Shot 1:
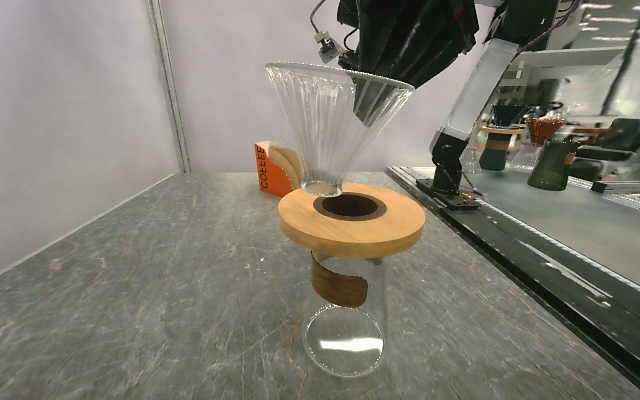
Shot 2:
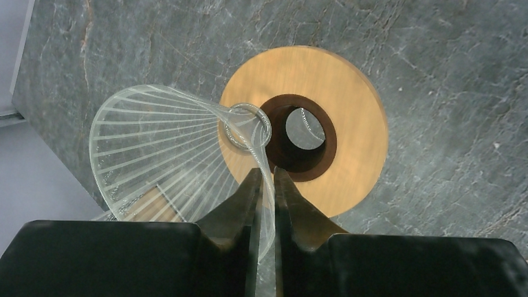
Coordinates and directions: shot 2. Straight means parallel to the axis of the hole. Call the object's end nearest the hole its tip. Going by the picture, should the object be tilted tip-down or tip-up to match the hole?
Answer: tip-down
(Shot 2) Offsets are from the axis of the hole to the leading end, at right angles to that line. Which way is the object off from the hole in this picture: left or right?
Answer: left
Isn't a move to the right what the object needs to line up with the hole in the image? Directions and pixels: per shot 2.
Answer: Yes
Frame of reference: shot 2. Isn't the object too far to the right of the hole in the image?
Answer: No
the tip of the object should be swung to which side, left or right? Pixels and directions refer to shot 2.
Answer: right
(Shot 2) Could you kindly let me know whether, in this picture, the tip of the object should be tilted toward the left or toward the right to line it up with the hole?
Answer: The tip should be tilted toward the right.
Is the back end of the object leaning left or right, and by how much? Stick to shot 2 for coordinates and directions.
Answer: Right, 5°
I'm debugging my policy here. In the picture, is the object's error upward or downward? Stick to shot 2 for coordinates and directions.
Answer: Upward
